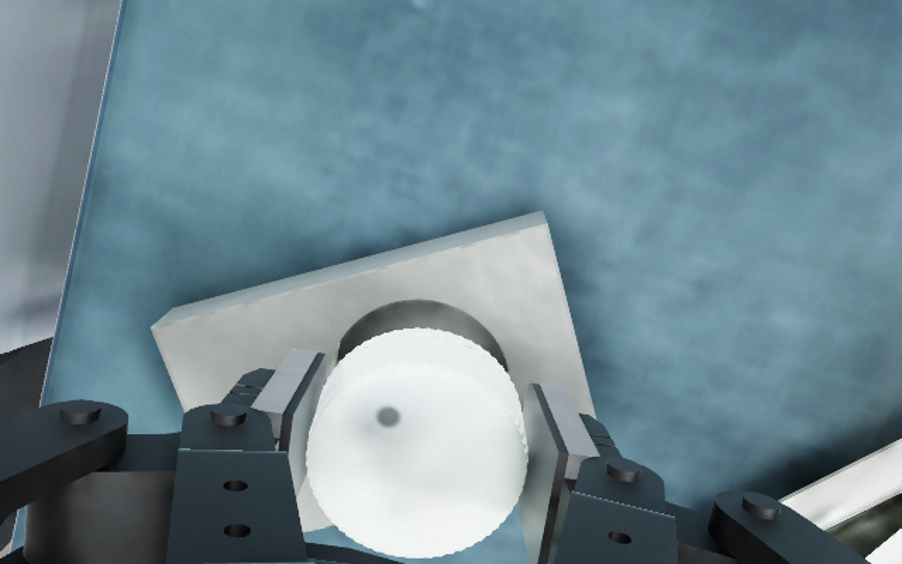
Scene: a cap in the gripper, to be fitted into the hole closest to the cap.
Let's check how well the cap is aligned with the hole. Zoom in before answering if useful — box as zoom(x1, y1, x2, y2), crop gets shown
zoom(190, 124, 630, 564)
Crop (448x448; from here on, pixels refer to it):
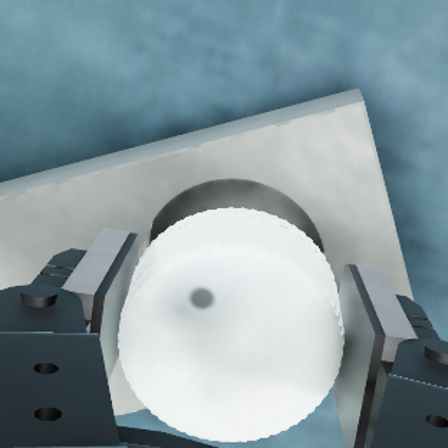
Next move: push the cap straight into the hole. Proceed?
Not yet. Tilt the cap's back end 3° left, pivoting on its leading end. Shift the cap 1.4 mm left and 3.0 mm away from the camera. Then push it straight in.
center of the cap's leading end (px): [233, 302]
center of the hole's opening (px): [233, 266]
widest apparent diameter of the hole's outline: 184 px
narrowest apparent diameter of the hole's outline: 168 px
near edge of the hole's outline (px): [247, 179]
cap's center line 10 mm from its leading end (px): [232, 327]
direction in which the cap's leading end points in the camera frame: [-0.01, -0.32, 0.95]
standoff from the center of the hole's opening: 23.3 mm
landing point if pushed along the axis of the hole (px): [241, 255]
